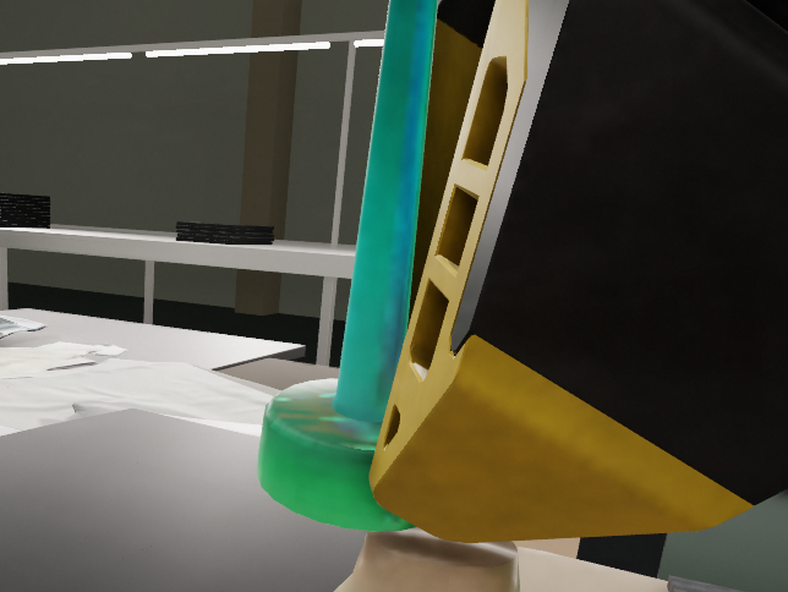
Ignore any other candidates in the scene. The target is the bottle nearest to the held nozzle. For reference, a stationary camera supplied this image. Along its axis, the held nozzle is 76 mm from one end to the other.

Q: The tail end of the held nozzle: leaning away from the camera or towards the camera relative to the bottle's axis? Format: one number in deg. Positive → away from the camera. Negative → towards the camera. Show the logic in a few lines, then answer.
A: If it were straight, the held nozzle would be seen about 73° from end-on
It's seen about 64° from end-on
Its tail end leans 73 - 64 = 9° towards the camera, so its bottom points away from the camera
=> -9

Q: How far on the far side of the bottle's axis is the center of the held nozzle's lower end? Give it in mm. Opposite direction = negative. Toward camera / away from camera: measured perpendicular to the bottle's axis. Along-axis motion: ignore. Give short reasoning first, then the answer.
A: Bottom at (356, 483), bottle at (441, 538)
Gap along the axis ≈ 9.4 mm
Pushed straight on, it lands at (350, 538)
Its miss has a component of 12.0 px towards the camera
Scale that way ≈ 2.13 px/mm
Offset = 12.0 / 2.13 = 5.6 mm
=> -5.6

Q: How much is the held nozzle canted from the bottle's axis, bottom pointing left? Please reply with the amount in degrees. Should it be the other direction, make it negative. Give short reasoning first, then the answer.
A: Bottom at (356, 483)
50 mm back along its center line: (405, 150)
If it were straight, that would be at (392, 149)
The difference has a component of 15.9 px right
At about 7.4 px/mm, that's 15.9 / 7.4 = 2.1 mm
Its tail end leans asin(2.1 / 50) = 2° that way, so its bottom points left
=> 2

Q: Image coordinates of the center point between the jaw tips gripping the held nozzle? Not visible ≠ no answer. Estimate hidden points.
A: (389, 468)

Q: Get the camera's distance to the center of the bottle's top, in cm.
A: 14.3 cm

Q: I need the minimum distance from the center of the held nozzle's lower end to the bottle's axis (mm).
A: 15.5 mm
